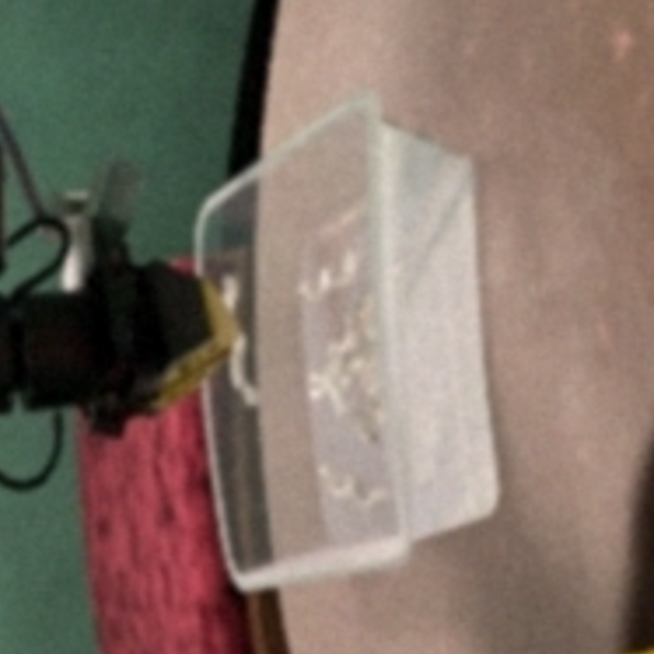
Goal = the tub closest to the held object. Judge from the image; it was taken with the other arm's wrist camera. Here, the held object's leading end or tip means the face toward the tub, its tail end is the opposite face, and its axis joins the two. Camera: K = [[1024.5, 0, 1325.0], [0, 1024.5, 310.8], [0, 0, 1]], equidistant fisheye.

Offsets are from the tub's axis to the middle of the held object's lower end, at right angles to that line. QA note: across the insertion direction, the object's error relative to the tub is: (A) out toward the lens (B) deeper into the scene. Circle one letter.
B

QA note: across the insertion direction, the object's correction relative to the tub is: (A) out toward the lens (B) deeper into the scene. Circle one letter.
A

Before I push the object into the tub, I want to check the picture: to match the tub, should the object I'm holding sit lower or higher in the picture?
lower

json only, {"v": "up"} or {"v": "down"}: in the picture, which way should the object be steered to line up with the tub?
{"v": "down"}

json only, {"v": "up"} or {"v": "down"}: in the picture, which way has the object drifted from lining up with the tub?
{"v": "up"}
